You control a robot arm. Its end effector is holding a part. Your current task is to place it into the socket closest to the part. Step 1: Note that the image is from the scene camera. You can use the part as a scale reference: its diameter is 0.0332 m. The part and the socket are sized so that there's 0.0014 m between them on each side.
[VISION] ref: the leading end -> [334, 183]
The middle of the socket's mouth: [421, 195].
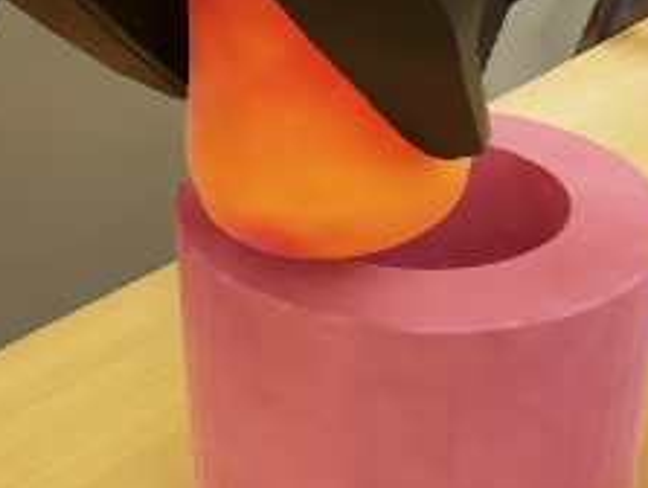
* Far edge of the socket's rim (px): [418, 135]
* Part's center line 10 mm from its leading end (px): [328, 111]
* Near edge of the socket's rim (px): [424, 270]
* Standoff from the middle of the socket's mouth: 3 mm
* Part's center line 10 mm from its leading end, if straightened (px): [334, 104]
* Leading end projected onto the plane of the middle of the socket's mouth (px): [334, 202]
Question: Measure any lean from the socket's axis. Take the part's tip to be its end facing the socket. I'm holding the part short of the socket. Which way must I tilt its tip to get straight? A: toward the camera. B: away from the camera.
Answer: A
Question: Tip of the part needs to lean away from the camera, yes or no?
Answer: No
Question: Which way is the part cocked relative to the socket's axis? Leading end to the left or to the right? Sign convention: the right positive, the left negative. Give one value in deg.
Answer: +4
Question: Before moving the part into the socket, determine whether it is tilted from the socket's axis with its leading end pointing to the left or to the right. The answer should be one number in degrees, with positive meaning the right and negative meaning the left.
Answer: +4
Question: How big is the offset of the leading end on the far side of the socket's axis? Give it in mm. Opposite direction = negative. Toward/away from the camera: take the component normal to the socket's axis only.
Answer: -2
